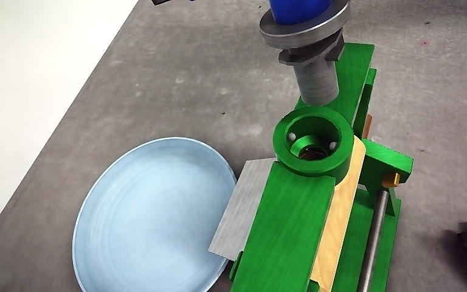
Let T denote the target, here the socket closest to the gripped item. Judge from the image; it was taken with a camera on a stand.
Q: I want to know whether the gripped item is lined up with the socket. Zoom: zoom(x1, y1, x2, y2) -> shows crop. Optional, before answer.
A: zoom(220, 0, 460, 240)
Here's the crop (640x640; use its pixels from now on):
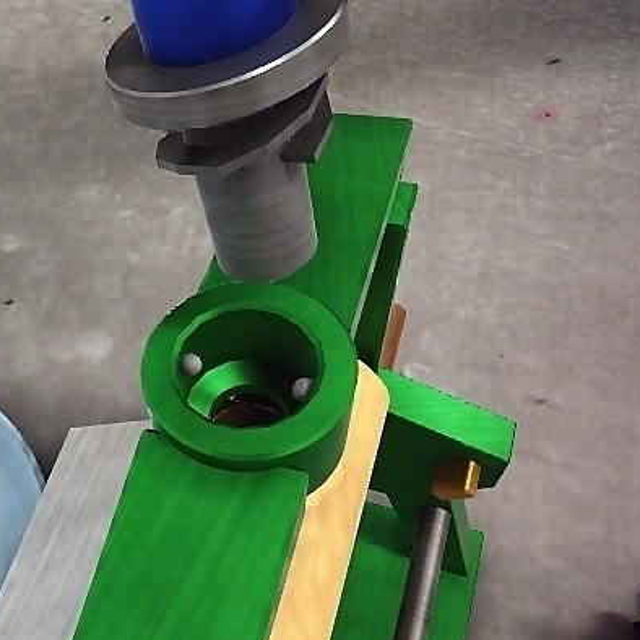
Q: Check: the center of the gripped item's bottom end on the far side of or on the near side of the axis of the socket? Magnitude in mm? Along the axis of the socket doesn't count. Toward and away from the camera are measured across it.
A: 4.8 mm to the far side
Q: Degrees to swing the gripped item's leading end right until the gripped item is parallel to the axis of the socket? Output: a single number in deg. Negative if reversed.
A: -8
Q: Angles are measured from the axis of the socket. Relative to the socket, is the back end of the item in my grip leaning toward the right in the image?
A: No
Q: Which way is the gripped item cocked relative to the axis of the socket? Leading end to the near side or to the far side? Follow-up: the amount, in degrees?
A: 12° to the near side
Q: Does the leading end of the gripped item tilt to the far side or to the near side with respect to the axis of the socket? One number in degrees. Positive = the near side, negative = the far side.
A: 12
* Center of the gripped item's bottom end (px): (268, 258)
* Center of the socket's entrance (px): (245, 363)
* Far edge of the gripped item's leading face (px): (268, 229)
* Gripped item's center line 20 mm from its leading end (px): (237, 118)
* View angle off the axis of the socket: 32°
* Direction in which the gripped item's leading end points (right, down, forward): [0.37, 0.65, 0.67]
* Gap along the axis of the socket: 17.0 mm
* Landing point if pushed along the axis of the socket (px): (269, 333)
